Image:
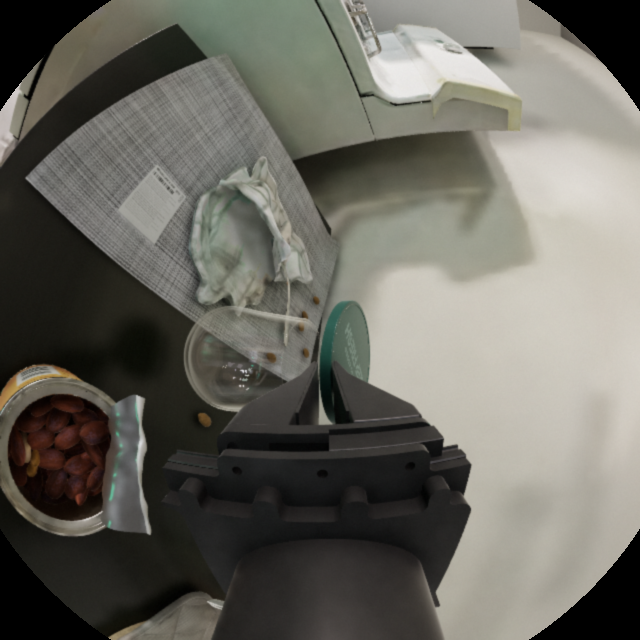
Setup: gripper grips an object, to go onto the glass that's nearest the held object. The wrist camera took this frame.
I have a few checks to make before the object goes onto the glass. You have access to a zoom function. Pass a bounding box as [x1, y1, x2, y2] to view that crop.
[210, 260, 390, 440]
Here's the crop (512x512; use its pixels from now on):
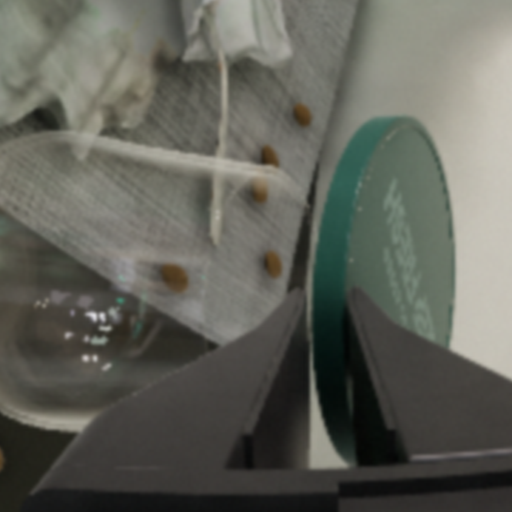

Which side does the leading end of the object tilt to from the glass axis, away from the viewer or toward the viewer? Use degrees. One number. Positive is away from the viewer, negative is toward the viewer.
+1

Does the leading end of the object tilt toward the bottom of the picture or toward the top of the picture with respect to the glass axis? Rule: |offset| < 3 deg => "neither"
neither

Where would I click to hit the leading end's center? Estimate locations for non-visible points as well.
(385, 294)

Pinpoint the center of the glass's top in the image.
(272, 299)

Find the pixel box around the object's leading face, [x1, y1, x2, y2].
[310, 116, 433, 471]

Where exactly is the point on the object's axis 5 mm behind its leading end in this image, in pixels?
(404, 295)

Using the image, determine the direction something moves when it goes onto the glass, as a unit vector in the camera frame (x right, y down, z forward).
[-0.91, 0.02, 0.41]

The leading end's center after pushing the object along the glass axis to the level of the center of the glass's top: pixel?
(272, 289)

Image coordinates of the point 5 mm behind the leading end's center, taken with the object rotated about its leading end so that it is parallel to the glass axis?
(404, 295)
